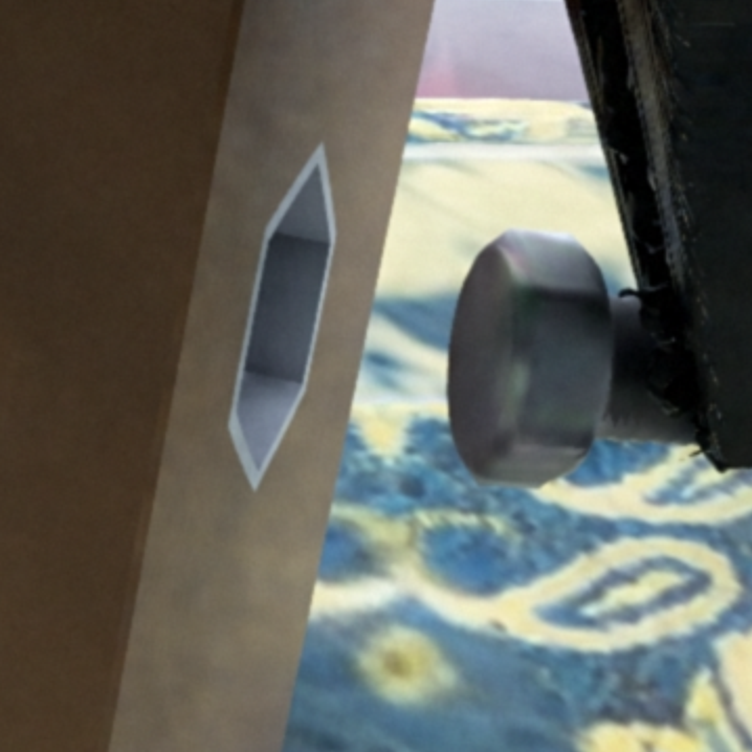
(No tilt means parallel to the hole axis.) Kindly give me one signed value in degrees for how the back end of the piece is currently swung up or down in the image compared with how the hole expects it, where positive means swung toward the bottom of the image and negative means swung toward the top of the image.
-7°
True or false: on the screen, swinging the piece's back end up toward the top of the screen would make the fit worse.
True
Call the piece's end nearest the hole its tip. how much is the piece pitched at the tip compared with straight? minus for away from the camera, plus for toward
+22°
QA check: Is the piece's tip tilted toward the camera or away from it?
The tip is tilted 22° toward the camera.
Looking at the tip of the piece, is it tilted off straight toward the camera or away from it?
Toward
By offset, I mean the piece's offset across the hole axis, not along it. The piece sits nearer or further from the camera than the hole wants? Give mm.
Nearer, 1.7 mm.
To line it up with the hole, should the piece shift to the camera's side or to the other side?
the other side
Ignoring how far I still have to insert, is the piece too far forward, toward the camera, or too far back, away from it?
It's too far forward.
